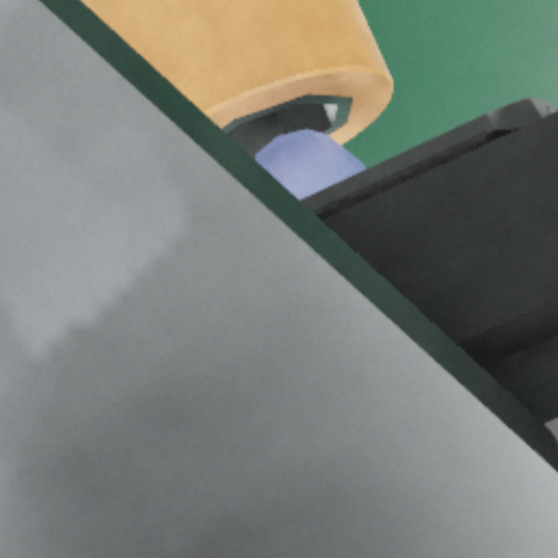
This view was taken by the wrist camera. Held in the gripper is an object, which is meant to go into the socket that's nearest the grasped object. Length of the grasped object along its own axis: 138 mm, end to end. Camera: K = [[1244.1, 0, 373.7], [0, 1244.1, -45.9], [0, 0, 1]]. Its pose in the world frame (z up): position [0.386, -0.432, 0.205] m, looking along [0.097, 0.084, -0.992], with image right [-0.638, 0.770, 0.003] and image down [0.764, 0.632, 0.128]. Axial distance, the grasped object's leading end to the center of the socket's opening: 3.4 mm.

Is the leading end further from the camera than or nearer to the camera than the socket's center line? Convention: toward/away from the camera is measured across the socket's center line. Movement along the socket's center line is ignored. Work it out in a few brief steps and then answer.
Leading end at [292, 152], socket at [268, 139]
Gap along the axis ≈ 3.4 mm
Pushed straight in, it lands at [283, 128]
Its miss has a component of 4.2 px nearer to the camera
Scale that way ≈ 2.47 px/mm
Offset = 4.2 / 2.47 = 1.7 mm
Answer: Nearer

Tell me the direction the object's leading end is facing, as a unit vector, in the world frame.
[-0.29, -0.65, -0.70]

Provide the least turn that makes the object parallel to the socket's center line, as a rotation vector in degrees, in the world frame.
[-13, 6, 0]

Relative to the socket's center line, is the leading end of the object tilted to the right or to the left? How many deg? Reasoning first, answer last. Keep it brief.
Leading end at [292, 152]
10 mm back along its center line: [315, 220]
If it were straight, that would be at [321, 225]
The difference has a component of 4.2 px to the left
At about 8.31 px/mm, that's 4.2 / 8.31 = 0.5 mm
Its tail end leans asin(0.5 / 10) = 3° that way, so its leading end points to the right
Answer: Right, 3 degrees

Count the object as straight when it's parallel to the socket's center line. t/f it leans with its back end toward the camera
true

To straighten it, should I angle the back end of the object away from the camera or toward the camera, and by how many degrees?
Away from the camera, 14 degrees

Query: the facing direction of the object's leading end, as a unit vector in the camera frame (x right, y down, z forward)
[-0.31, -0.72, 0.61]
